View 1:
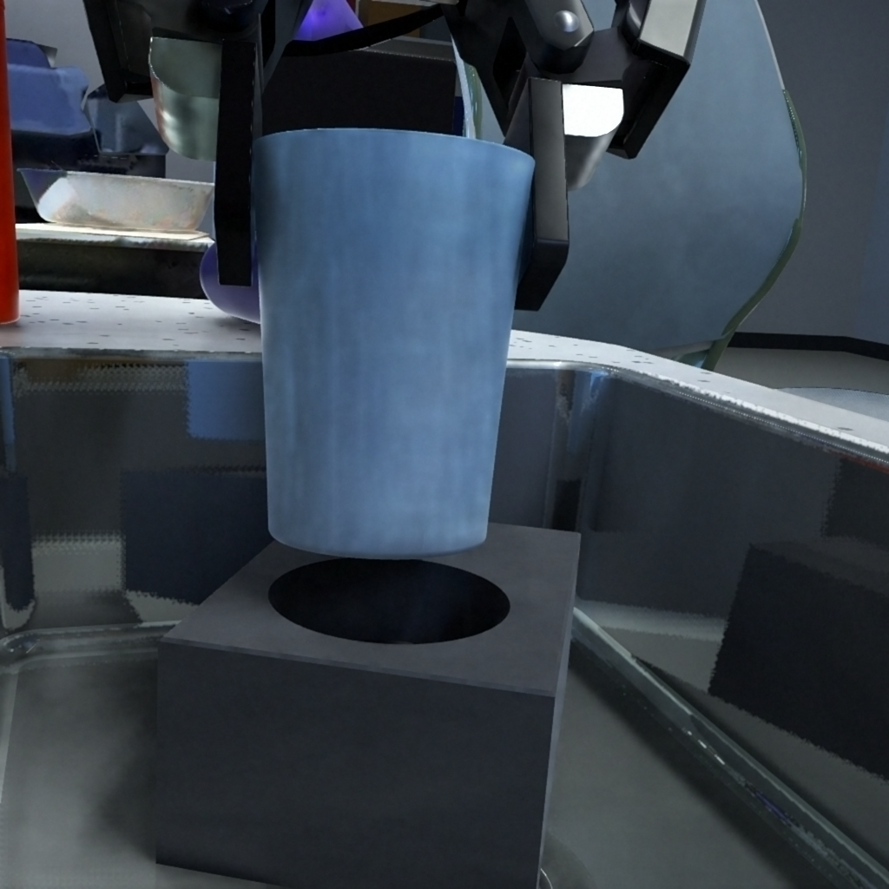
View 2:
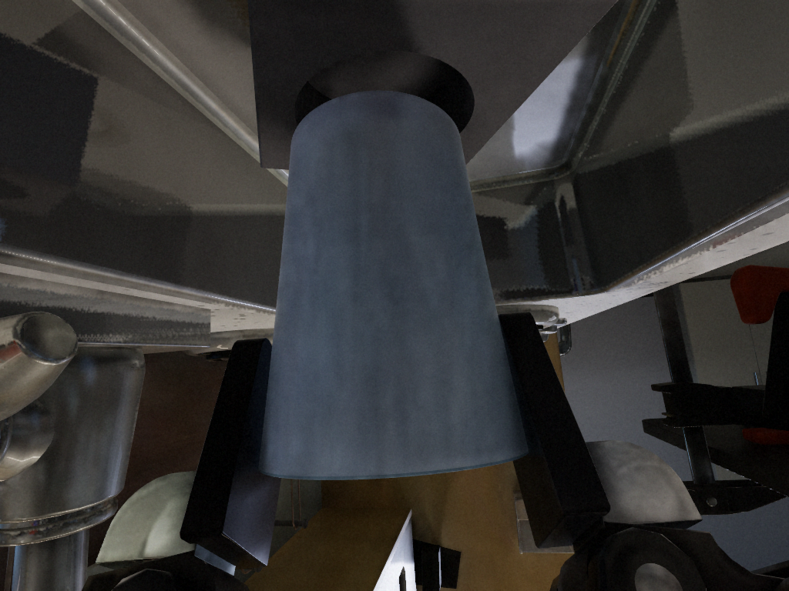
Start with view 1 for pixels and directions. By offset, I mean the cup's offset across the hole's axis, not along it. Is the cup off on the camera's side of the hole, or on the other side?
the other side
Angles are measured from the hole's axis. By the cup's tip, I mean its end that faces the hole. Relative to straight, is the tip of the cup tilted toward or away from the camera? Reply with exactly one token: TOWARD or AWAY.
TOWARD
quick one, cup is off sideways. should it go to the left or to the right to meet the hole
to the right
